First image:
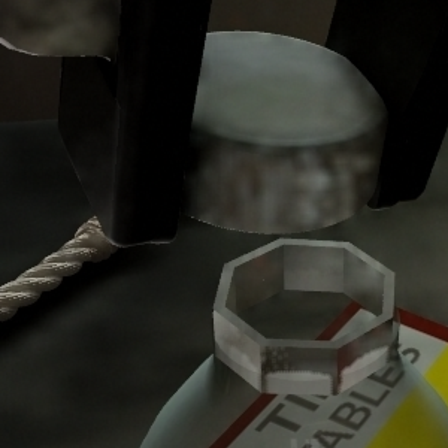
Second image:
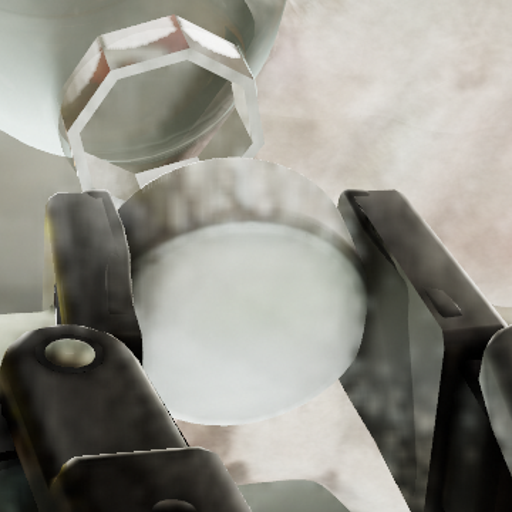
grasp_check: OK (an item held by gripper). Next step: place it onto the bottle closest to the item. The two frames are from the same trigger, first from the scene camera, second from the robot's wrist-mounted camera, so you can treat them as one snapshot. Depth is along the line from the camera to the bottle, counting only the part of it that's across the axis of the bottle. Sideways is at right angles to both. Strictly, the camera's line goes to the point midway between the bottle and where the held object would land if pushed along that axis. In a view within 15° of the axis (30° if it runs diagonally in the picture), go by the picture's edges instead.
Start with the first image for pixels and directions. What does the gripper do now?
Swing the item's tail end 5.5 degrees left, pivoting on its leading end. Shift the item 6.0 mm right and 5.3 mm toward the camera. Then push it straight on.
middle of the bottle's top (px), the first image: (308, 289)
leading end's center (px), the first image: (260, 165)
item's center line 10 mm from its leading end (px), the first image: (267, 97)
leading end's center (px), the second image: (219, 266)
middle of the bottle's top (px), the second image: (166, 138)
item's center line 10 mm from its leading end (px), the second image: (235, 318)
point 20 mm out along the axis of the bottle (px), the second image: (205, 237)
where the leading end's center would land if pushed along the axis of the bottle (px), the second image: (188, 186)
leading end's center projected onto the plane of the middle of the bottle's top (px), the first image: (262, 265)
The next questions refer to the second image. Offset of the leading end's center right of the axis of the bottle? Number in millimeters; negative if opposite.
0.3
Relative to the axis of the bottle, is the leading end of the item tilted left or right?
right
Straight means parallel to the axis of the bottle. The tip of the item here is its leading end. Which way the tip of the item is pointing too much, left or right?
It points too much to the right.
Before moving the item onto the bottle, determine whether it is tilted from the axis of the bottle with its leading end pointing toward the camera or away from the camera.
away
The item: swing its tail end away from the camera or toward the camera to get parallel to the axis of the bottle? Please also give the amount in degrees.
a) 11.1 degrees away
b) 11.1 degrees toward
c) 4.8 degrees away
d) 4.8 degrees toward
c
